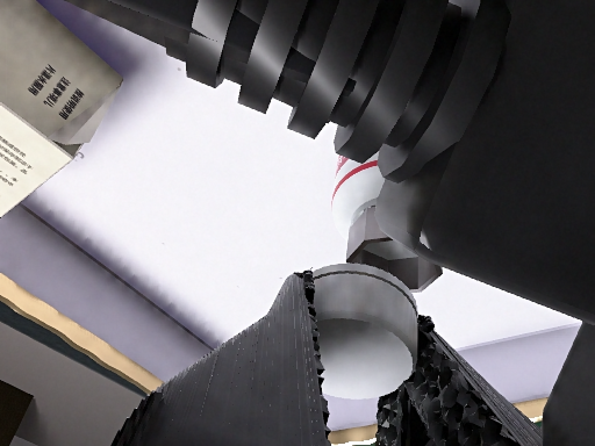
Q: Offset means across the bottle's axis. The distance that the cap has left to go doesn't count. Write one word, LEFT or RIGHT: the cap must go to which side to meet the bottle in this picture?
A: RIGHT

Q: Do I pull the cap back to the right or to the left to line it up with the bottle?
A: right

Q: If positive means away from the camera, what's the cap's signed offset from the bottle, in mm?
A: -2.1 mm

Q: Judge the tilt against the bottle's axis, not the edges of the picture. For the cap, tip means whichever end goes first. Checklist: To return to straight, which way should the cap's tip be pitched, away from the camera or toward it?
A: The tip should be pitched 8° toward the camera.
